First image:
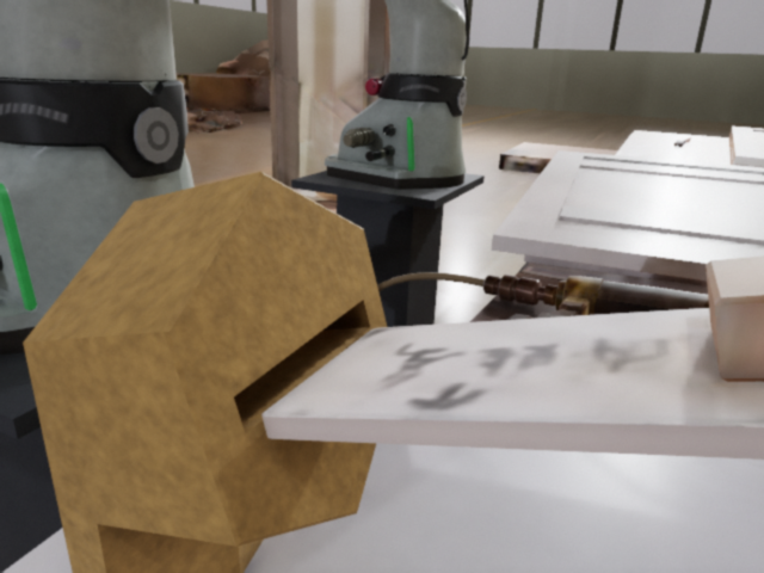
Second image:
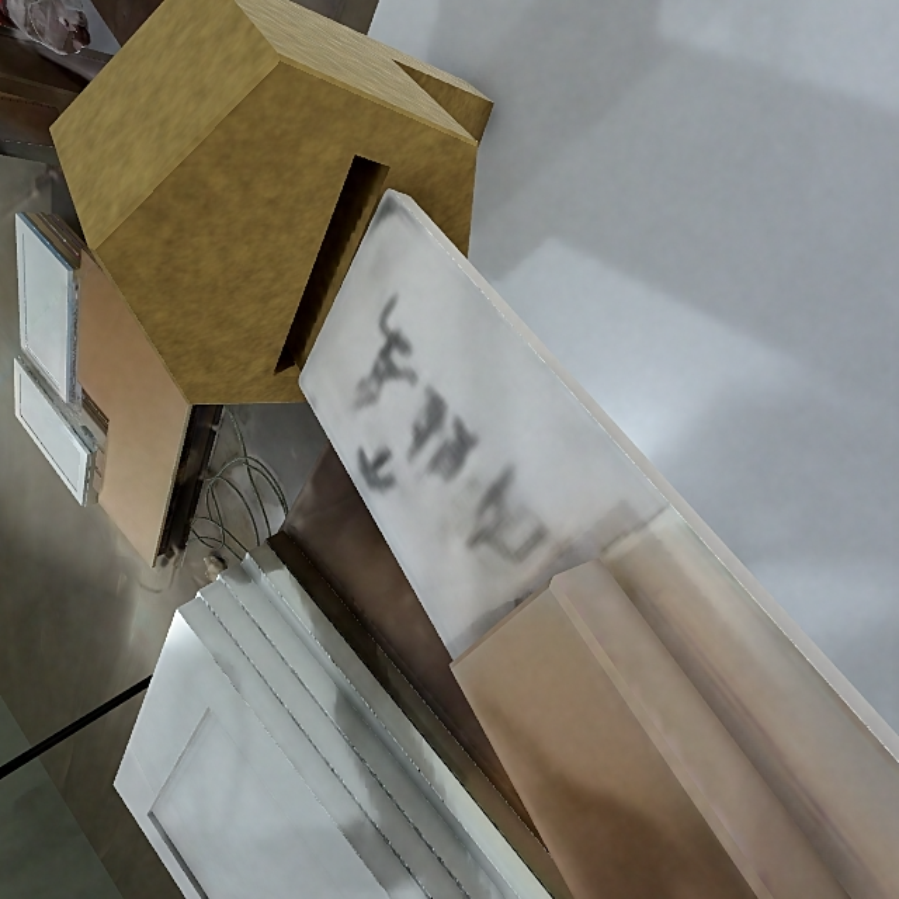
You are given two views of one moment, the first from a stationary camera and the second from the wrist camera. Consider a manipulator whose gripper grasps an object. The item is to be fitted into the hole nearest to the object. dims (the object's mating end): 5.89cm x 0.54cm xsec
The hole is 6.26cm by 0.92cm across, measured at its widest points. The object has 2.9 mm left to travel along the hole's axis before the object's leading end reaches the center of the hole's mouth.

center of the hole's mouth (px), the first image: (314, 355)
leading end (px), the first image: (326, 374)
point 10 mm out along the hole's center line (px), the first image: (346, 354)
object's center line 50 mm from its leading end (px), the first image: (514, 371)
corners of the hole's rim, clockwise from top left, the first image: (233, 397), (363, 299), (370, 327), (245, 434)
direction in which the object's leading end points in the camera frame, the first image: [-0.88, 0.08, 0.46]
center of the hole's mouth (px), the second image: (324, 283)
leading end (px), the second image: (345, 295)
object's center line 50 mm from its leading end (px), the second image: (443, 440)
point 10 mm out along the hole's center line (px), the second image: (340, 308)
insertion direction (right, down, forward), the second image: [-0.49, -0.75, 0.44]
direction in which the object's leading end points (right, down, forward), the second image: [-0.50, -0.74, 0.44]
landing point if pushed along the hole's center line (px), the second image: (340, 288)
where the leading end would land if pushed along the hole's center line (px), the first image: (317, 374)

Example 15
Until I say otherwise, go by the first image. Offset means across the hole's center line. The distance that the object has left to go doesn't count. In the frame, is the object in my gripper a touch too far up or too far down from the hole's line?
down

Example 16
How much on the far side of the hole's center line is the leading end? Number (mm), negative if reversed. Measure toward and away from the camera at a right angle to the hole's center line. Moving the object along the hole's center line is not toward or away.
1.3

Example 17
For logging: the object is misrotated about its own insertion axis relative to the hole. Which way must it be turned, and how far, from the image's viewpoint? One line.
counterclockwise 3 degrees

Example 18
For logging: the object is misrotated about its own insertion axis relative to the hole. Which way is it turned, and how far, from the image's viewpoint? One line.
clockwise 3 degrees

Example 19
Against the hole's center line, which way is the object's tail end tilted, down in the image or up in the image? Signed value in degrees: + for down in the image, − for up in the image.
0

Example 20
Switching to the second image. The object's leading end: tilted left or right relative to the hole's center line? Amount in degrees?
left, 1 deg
